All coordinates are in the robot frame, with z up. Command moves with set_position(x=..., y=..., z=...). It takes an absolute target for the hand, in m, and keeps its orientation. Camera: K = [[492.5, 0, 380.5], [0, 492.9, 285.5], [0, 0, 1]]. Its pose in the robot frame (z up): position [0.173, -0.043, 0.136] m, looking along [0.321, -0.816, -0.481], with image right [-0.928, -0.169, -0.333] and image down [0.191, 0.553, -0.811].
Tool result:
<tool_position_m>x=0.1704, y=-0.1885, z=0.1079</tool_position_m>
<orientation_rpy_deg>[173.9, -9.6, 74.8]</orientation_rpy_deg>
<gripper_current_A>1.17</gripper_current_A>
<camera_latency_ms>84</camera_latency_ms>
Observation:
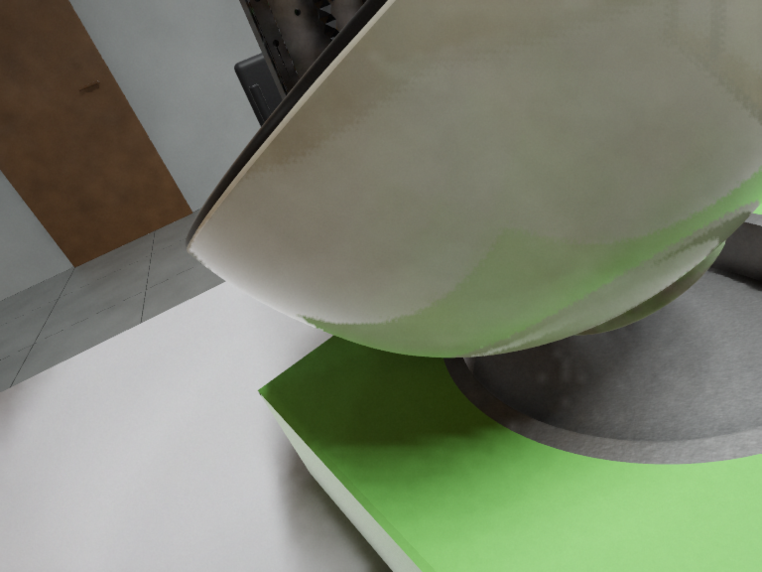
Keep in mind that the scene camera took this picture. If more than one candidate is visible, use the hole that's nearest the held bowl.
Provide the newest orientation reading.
[173.9, -9.6, 74.8]
